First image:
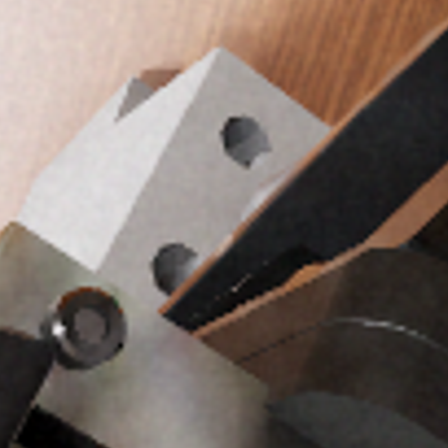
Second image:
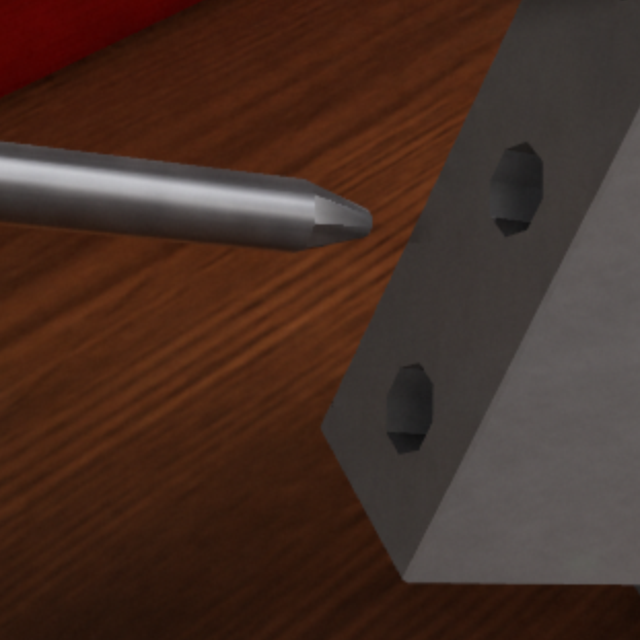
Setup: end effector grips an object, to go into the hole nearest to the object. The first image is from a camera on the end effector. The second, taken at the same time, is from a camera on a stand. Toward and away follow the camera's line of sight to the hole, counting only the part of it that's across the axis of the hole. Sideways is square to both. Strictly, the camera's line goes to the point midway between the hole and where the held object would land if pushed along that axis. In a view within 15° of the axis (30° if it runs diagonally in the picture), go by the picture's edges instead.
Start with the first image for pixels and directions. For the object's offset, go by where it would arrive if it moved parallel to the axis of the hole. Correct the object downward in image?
Yes

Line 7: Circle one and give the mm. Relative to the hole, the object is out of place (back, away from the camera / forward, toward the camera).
Back, away from the camera, 7.4 mm

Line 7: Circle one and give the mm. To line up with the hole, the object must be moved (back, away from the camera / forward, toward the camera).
Forward, toward the camera, 7.4 mm
